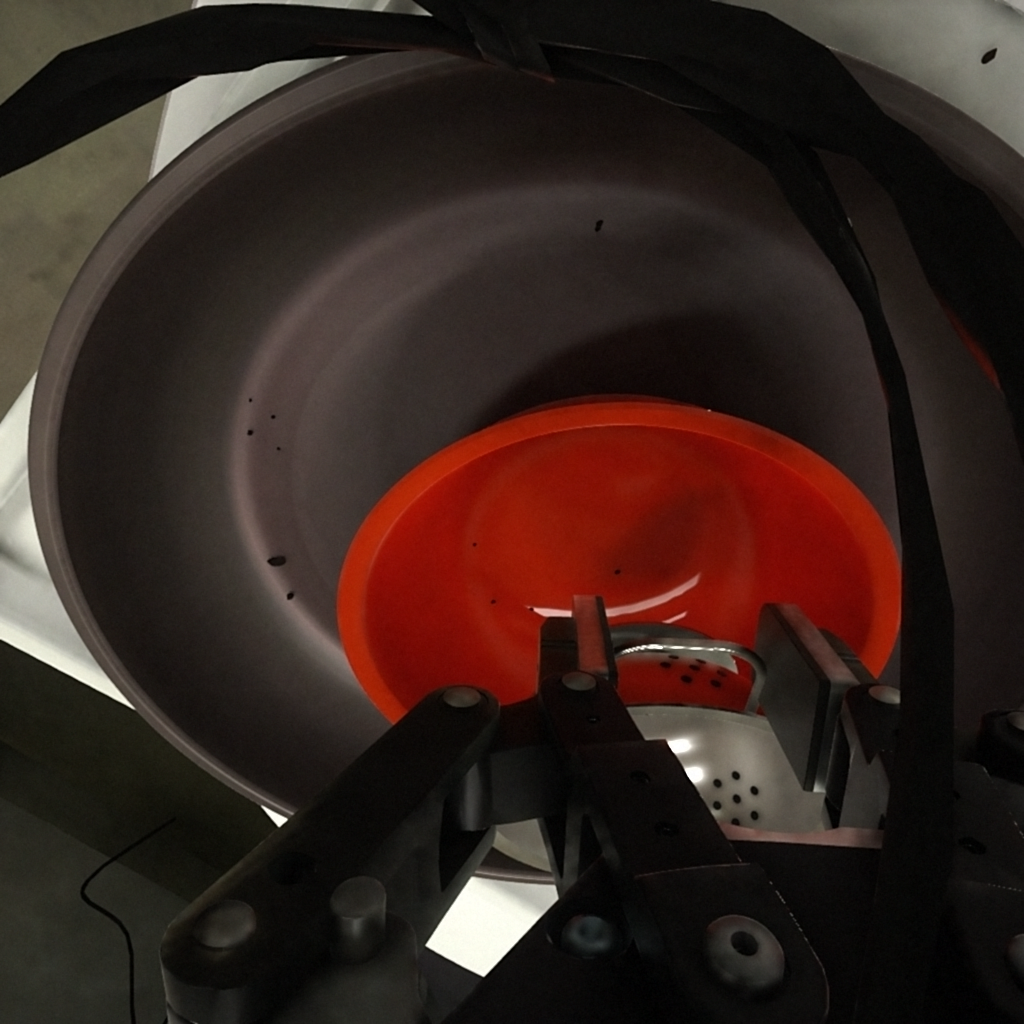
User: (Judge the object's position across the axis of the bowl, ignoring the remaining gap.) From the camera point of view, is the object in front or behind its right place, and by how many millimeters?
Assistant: Behind, 12.0 mm

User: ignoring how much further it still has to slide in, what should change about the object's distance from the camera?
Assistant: make it closer

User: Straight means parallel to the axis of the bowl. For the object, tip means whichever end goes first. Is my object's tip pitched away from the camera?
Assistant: No.

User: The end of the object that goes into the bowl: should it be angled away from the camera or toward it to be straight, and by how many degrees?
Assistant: Away from the camera, 6°

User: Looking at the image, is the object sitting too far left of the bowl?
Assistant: No

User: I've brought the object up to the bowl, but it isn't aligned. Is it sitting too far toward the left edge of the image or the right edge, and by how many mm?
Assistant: The right edge, 7.7 mm
